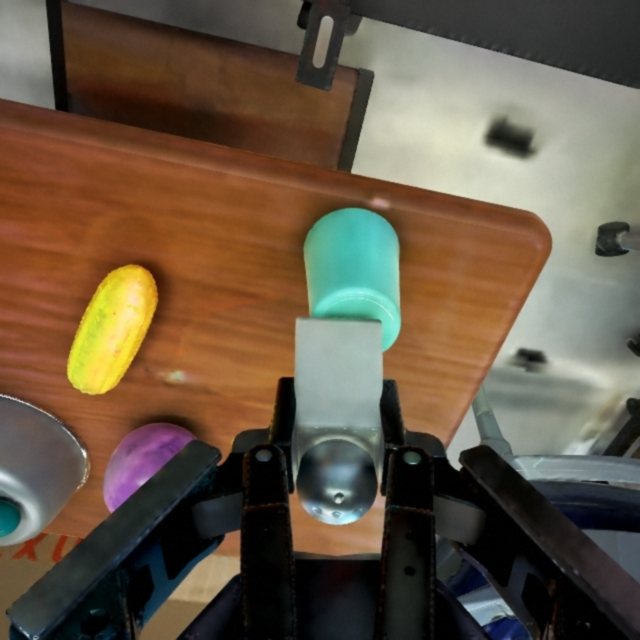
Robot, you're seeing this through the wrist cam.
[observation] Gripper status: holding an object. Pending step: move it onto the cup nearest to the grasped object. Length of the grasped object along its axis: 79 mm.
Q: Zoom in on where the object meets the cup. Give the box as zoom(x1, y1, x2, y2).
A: zoom(150, 200, 510, 560)
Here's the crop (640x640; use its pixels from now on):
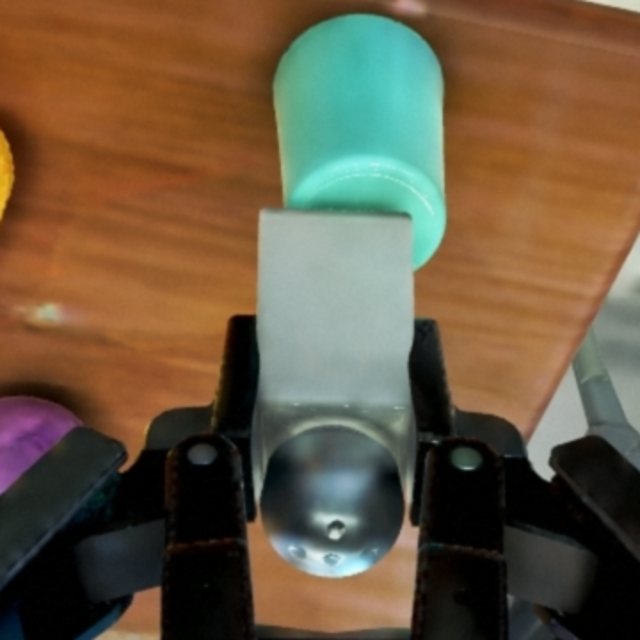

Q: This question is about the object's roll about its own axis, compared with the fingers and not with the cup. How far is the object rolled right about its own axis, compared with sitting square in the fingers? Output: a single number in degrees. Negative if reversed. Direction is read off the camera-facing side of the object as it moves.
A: 1.7

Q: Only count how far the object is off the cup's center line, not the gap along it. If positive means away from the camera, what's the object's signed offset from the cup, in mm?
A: +8 mm

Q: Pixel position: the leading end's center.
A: (333, 267)

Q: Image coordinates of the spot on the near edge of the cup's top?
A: (364, 160)

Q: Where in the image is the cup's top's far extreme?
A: (366, 288)

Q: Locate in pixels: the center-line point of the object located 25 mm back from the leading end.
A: (332, 339)

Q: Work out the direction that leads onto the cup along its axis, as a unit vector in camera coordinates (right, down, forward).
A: [0.02, -0.58, 0.81]

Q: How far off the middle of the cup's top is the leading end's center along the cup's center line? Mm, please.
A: 5 mm

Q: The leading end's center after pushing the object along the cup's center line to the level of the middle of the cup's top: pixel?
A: (333, 254)

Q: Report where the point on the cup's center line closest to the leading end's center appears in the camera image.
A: (366, 240)

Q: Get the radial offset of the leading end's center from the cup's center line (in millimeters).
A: 11
